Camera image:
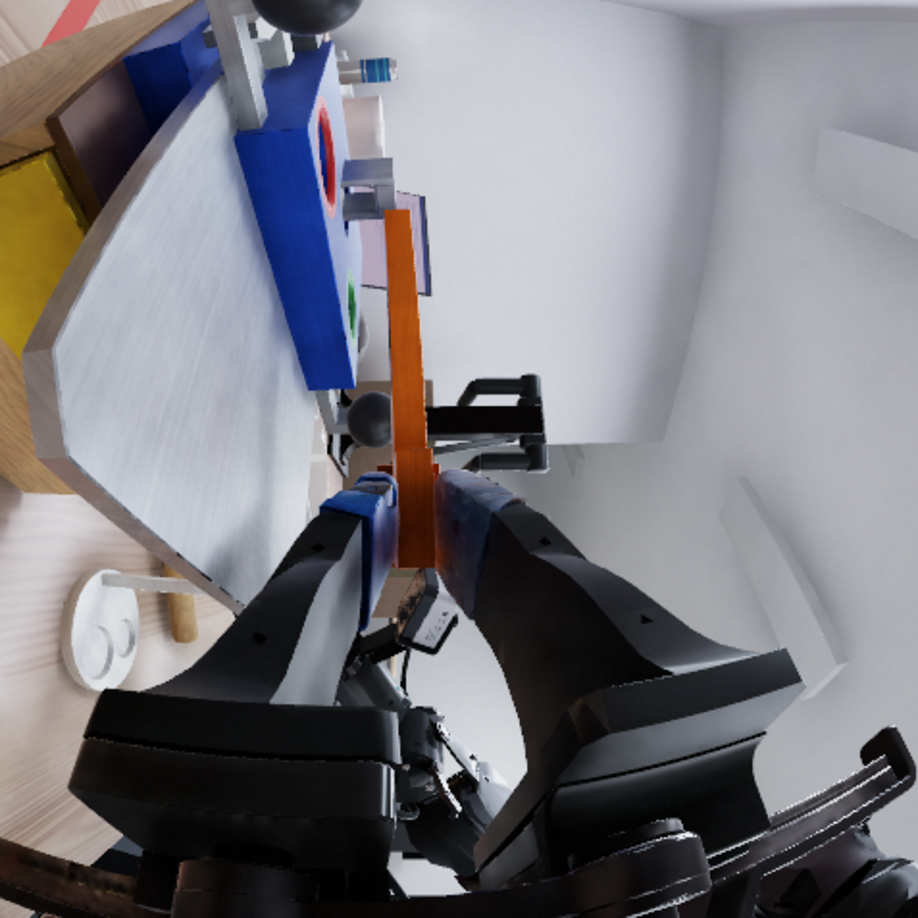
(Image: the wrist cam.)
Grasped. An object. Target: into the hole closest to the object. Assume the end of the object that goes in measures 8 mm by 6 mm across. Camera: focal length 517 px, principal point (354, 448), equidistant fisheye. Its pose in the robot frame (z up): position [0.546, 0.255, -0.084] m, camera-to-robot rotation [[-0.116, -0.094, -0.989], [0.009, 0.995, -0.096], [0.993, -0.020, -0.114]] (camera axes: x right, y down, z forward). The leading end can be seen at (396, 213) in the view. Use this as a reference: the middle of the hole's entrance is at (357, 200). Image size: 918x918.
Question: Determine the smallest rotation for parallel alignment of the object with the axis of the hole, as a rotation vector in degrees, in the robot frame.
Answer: [-1, 0, -18]

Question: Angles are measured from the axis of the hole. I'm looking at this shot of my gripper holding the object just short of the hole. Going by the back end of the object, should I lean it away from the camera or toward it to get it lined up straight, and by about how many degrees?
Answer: Toward the camera, 18°

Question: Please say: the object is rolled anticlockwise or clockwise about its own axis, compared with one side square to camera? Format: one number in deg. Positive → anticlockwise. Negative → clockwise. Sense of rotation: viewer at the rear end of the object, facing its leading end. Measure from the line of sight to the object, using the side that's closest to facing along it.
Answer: -4

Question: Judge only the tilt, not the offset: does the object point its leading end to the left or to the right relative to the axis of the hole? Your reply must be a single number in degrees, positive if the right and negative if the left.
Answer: -3

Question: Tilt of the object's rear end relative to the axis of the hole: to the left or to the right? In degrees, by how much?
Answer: 3 deg right

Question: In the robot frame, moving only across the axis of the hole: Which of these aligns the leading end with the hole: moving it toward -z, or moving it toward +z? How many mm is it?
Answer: 12.2 mm -z

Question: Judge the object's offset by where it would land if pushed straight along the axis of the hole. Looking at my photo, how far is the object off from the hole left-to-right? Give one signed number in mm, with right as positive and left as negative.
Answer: +12.3 mm

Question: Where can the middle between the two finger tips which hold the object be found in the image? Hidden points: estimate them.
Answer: (410, 476)

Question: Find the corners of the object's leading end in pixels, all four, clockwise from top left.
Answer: (383, 208), (410, 208), (409, 218), (383, 218)

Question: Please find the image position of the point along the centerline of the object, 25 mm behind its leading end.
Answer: (400, 280)

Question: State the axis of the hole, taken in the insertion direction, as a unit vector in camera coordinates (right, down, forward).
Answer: [0.04, -0.87, 0.50]

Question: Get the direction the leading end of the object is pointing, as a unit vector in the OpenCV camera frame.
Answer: [-0.01, -0.98, 0.21]

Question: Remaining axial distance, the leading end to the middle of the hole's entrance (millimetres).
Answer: 6.2 mm

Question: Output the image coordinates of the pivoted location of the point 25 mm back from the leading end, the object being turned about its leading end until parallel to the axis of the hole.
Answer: (398, 263)

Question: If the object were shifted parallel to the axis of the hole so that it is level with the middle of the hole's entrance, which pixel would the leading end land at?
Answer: (396, 202)
